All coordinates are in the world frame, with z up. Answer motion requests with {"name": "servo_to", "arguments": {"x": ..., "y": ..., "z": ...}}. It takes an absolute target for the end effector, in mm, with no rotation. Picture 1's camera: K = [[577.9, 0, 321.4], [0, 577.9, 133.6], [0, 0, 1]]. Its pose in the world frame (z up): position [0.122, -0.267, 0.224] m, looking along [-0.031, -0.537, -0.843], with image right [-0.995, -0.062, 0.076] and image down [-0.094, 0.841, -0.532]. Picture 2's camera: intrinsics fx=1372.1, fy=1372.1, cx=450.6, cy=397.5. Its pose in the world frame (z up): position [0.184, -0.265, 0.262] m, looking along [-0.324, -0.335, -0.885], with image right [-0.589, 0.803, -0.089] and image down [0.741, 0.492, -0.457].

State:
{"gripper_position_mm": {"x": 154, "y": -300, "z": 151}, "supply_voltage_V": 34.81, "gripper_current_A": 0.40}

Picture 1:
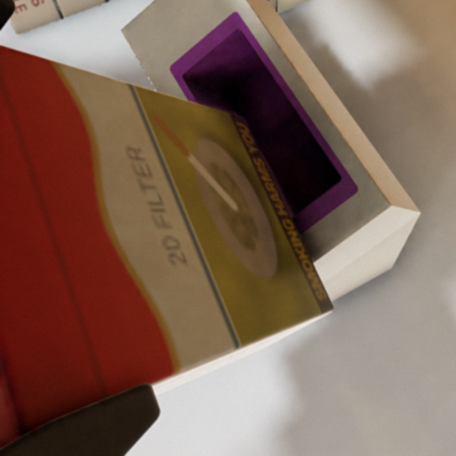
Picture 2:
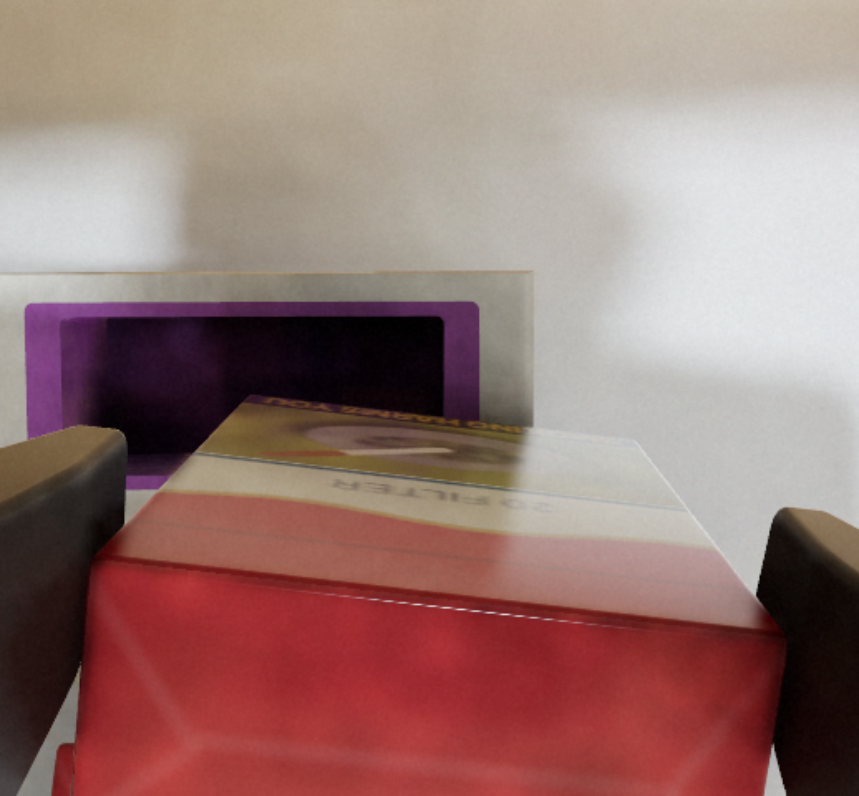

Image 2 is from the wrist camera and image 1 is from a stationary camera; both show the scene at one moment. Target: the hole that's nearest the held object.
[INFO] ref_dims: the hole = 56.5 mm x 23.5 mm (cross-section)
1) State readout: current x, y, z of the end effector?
{"x": 154, "y": -300, "z": 151}
